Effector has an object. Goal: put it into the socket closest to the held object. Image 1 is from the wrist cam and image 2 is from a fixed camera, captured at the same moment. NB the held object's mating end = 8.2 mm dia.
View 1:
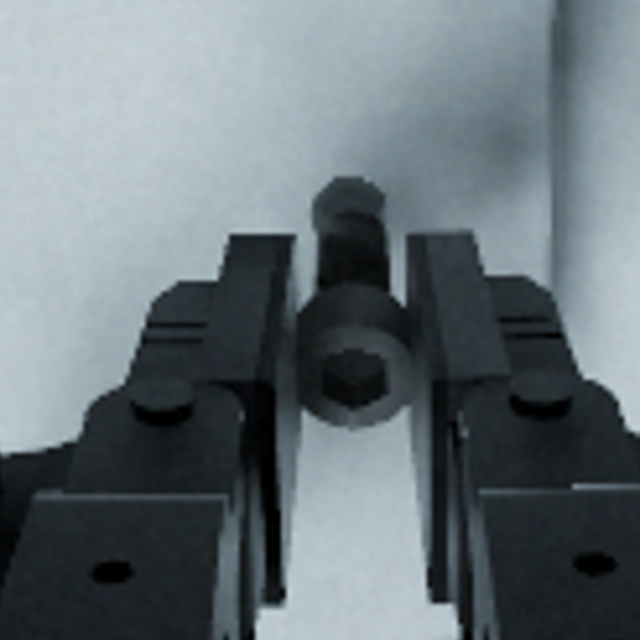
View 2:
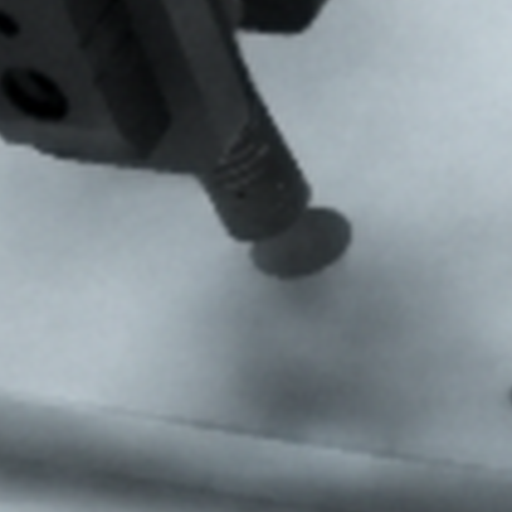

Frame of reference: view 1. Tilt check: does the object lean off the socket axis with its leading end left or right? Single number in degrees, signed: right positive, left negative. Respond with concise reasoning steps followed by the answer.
Leading end at (352, 239)
20 mm back along its center line: (353, 334)
If it were straight, that would be at (352, 304)
The difference has a component of 1.2 px right
At about 9.81 px/mm, that's 1.2 / 9.81 = 0.1 mm
Its rear end leans asin(0.1 / 20) = 0° that way
Answer: 0
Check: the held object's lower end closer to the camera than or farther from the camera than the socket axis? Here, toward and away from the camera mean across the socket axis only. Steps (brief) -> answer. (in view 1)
View 1: leading end at (352, 239), socket at (350, 214)
View 2: leading end at (270, 213), socket at (301, 241)
Let g be the gap along the axis, d the offset away from view 1's camera, and s the offset to the right in view 1
s ≈ 0.3 mm
In view 1 it looks 2.9 mm out along the axis: 0.32 g + 0.95 d = 2.9
In view 2 it looks 3.2 mm out along the axis: 0.77 g + 0.42 d - 0.48 s = 3.2
Solving: g = 3.3 mm, d = 1.9 mm
Answer: farther
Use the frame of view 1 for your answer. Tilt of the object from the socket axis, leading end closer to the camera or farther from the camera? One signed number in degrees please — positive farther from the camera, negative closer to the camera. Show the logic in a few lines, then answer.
Leading end at (352, 239)
20 mm back along its center line: (353, 334)
If it were straight, that would be at (352, 304)
The difference has a component of 30.7 px farther from the camera
At about 9.01 px/mm, that's 30.7 / 9.01 = 3.4 mm
Its rear end leans asin(3.4 / 20) = 10° that way, so its leading end points closer to the camera
Answer: -10
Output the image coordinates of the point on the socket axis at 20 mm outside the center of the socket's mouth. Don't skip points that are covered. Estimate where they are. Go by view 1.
(349, 275)
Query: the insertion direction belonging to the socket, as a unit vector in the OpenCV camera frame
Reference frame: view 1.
[-0.02, -0.18, 0.98]
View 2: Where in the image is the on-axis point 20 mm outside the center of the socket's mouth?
(240, 71)
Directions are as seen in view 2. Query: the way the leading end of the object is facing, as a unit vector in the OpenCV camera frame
[0.37, 0.71, 0.59]
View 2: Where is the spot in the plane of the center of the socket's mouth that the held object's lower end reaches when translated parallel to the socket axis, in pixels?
(280, 240)
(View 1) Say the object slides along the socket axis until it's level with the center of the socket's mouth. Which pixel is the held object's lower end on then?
(352, 230)
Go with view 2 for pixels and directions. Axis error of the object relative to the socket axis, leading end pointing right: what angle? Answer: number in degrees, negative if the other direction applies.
8
